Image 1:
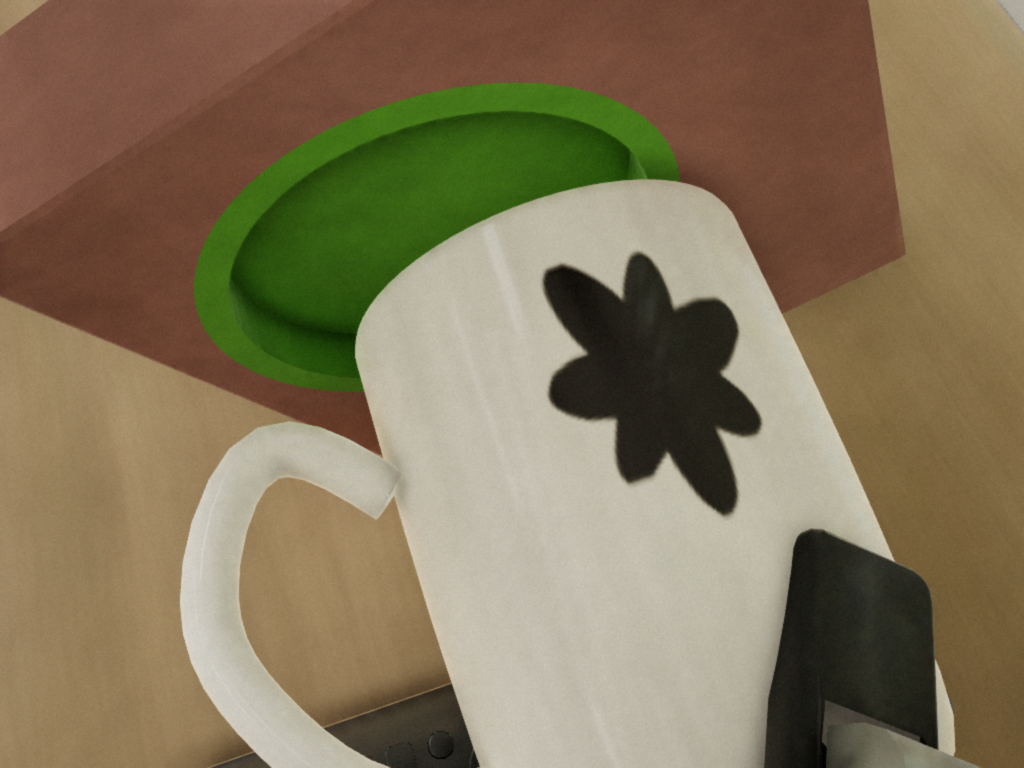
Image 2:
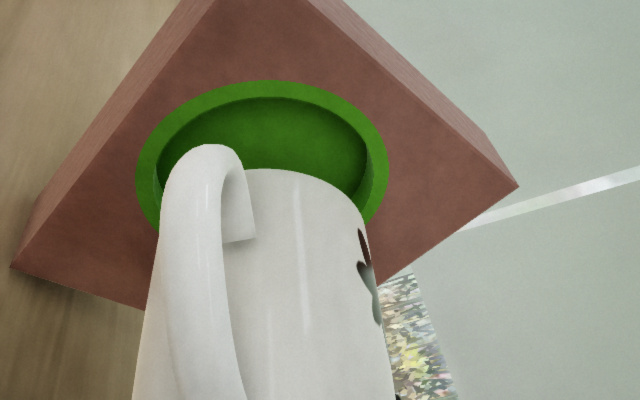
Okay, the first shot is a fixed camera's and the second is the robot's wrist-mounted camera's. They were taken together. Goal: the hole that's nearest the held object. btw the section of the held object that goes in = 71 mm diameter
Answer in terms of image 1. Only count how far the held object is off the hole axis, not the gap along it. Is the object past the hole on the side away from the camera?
Yes

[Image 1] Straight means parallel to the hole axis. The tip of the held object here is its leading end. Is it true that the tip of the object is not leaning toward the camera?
No

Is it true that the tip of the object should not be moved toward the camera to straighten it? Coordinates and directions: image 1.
Yes

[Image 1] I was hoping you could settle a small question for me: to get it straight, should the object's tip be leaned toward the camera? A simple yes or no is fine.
No

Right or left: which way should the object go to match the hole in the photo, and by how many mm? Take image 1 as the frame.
Left, 14 mm
